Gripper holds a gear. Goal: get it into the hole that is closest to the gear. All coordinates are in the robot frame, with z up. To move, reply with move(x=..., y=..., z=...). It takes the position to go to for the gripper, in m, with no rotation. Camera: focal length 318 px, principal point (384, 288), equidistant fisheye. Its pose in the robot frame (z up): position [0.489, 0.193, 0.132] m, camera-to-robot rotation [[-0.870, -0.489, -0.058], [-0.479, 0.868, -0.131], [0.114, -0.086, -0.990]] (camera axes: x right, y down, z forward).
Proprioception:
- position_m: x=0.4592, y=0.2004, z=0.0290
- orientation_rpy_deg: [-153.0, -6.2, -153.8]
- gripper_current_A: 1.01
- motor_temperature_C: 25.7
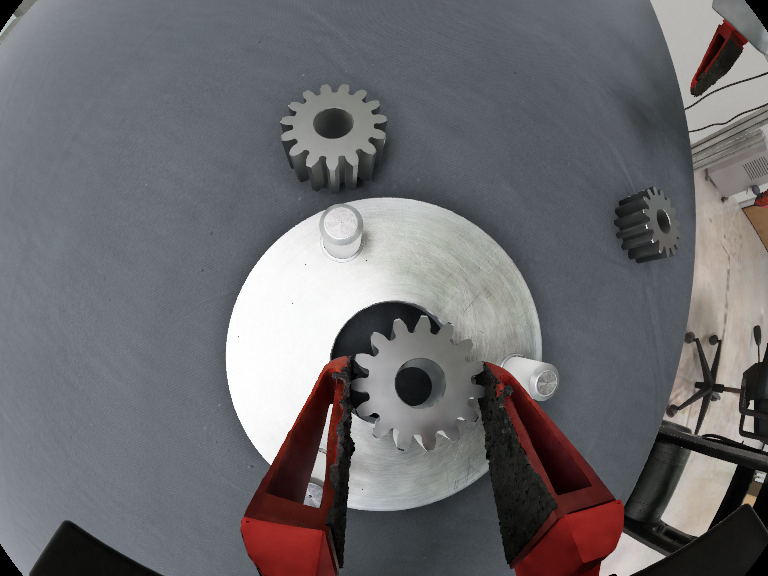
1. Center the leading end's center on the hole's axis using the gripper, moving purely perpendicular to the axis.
move(x=0.4674, y=0.1968, z=0.0290)

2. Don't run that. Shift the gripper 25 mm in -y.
move(x=0.4592, y=0.1754, z=0.0290)
